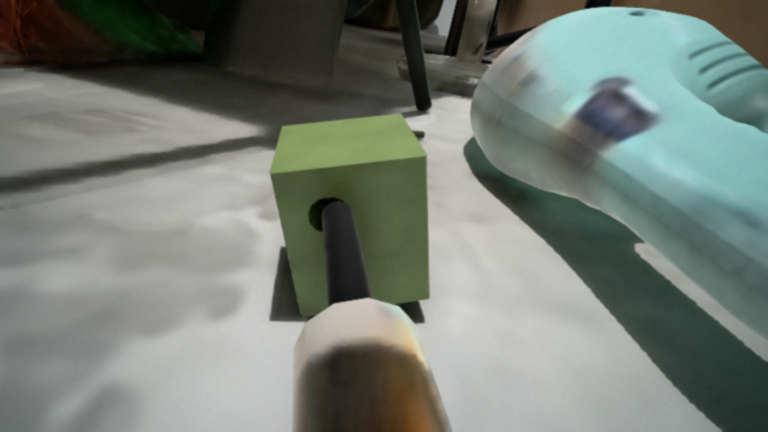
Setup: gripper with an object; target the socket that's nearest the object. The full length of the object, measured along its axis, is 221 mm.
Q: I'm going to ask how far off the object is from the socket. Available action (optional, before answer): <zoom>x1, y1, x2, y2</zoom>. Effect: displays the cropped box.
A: <zoom>260, 140, 410, 290</zoom>
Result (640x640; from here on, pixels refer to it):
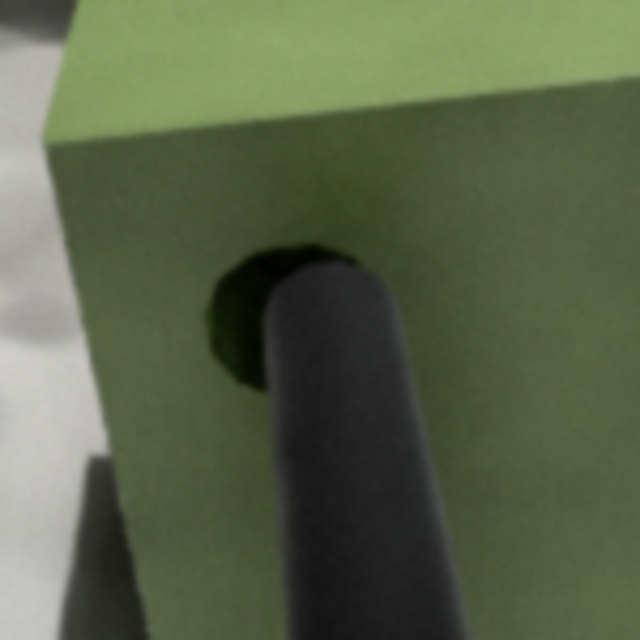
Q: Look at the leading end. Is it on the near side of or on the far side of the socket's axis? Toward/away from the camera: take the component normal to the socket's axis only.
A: near side
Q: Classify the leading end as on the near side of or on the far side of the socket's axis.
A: near side
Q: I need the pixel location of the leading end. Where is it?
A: (331, 313)
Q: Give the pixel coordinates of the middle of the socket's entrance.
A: (296, 322)
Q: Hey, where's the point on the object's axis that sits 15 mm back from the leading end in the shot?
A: (340, 473)
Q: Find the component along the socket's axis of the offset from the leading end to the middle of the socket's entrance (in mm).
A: 6.3 mm
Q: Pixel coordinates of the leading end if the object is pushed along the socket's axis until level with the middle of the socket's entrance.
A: (327, 258)
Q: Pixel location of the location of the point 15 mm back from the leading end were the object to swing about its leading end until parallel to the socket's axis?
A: (343, 473)
